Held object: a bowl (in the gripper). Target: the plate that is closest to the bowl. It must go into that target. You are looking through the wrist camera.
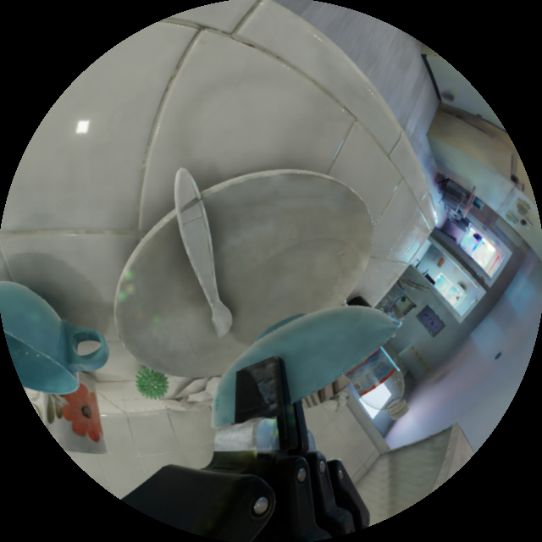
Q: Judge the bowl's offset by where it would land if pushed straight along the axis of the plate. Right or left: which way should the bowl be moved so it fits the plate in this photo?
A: left
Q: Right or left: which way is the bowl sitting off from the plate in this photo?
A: right
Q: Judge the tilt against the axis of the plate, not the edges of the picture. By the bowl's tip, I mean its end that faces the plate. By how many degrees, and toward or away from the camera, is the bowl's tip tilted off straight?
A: 5 degrees, toward the camera.
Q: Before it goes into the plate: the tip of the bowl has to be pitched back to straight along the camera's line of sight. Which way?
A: Away from the lens
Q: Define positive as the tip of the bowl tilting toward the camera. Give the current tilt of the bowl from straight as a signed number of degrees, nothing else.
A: 5
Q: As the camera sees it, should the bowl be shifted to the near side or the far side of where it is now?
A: the near side
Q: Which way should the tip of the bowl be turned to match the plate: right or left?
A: Left
